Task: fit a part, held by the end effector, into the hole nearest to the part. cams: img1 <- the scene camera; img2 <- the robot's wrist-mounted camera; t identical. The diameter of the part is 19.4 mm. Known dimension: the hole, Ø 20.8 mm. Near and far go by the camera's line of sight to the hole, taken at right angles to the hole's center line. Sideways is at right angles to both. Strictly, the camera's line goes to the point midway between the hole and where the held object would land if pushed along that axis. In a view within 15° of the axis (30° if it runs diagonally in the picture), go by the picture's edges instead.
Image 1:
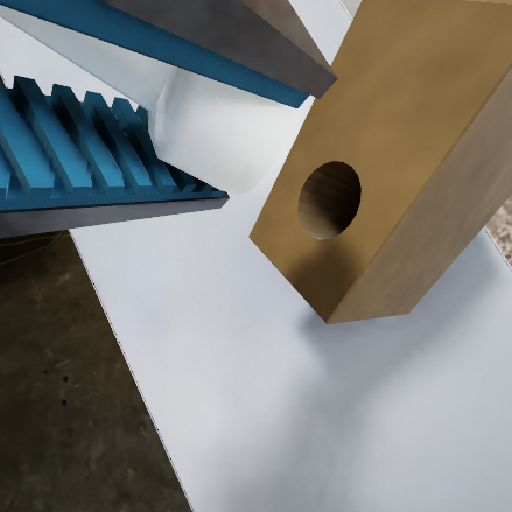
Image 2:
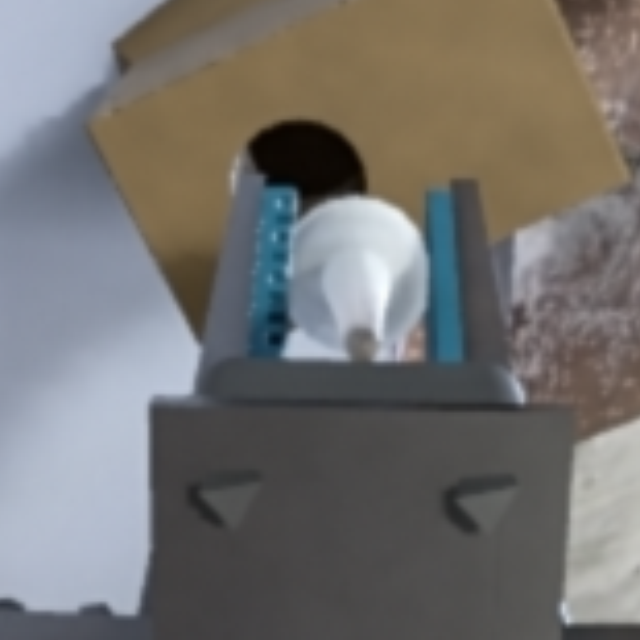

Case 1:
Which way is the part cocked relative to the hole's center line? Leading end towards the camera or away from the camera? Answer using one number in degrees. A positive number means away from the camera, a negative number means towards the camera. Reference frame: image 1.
-9
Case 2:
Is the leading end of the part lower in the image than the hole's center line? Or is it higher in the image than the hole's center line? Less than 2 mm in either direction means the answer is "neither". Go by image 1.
Higher
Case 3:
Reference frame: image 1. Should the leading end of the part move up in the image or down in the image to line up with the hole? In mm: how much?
Down, 5 mm
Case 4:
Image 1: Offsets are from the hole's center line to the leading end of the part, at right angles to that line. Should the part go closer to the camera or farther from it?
Farther
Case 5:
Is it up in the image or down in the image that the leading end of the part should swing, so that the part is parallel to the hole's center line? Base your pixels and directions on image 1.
Up
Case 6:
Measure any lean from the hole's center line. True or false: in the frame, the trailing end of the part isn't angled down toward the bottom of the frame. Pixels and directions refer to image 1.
True
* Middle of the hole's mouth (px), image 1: (326, 200)
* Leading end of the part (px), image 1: (254, 141)
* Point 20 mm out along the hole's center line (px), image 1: (273, 181)
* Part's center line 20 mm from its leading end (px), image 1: (129, 61)
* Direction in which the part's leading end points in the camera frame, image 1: [0.74, 0.22, 0.63]
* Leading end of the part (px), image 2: (354, 269)
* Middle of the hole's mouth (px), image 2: (299, 185)
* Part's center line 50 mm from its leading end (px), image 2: (359, 316)
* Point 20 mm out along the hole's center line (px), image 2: (293, 220)
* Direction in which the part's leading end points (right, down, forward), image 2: [0.00, -0.10, 1.00]
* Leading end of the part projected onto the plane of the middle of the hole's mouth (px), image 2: (356, 205)
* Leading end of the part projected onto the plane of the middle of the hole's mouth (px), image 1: (356, 189)
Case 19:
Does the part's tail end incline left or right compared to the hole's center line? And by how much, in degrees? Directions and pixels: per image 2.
Right, 1°
